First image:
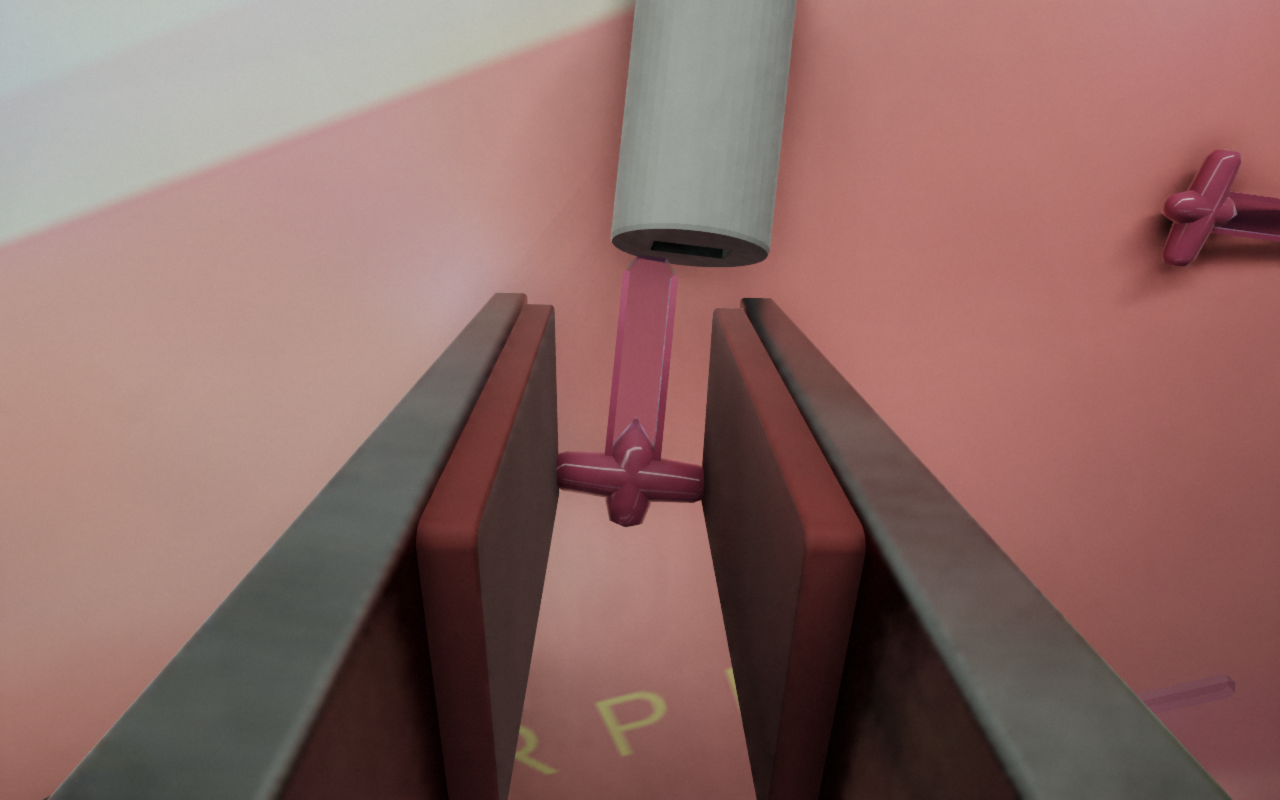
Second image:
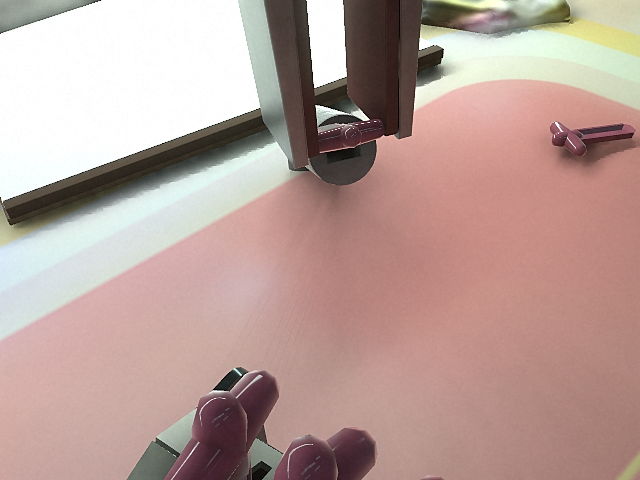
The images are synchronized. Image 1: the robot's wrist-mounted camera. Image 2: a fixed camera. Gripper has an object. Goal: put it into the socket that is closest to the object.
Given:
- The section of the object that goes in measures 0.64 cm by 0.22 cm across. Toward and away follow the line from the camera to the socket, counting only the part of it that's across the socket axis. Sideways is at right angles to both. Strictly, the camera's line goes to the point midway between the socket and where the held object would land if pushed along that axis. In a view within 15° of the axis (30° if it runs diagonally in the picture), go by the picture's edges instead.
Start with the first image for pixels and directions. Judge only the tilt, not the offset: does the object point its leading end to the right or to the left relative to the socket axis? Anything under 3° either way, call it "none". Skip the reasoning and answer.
none
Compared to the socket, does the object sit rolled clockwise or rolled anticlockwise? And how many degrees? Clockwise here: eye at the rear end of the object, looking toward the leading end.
2° anticlockwise
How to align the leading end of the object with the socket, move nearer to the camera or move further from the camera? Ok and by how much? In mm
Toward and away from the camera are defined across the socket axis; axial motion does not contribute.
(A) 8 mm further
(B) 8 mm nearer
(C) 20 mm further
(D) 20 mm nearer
A
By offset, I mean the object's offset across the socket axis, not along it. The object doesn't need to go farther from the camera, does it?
Yes, it does.
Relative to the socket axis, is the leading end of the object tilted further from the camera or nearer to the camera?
further
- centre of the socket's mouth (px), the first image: (689, 250)
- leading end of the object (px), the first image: (652, 258)
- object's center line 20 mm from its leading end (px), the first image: (635, 429)
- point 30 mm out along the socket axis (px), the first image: (664, 483)
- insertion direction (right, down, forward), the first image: [0.11, -0.99, 0.00]
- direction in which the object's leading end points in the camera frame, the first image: [0.10, -0.99, 0.04]
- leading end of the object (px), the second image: (323, 129)
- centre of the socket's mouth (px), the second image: (343, 150)
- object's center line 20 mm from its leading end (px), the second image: (342, 134)
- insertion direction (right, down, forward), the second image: [-0.22, -0.26, 0.94]
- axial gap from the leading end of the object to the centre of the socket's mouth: 3 mm
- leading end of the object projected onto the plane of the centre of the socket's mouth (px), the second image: (321, 128)
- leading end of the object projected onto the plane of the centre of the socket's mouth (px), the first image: (654, 231)
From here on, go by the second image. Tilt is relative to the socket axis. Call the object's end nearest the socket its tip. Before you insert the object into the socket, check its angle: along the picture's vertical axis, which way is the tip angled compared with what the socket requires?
Down
